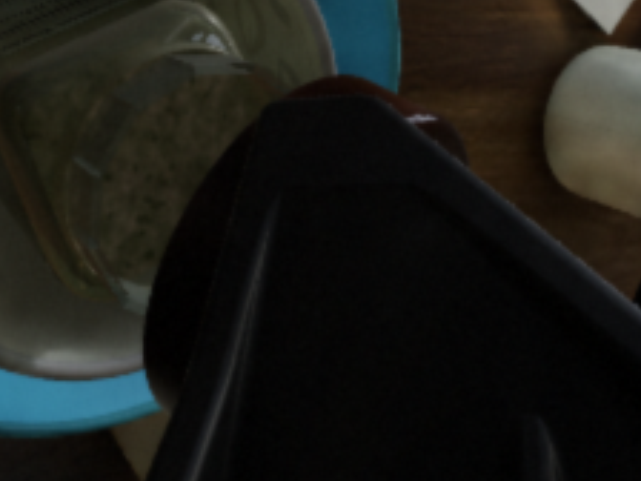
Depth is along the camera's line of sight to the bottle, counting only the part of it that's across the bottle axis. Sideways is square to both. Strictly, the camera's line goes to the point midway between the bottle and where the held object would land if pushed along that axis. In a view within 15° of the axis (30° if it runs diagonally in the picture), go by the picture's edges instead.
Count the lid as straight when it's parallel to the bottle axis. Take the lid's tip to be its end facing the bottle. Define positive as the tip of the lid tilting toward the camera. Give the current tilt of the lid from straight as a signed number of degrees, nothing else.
20
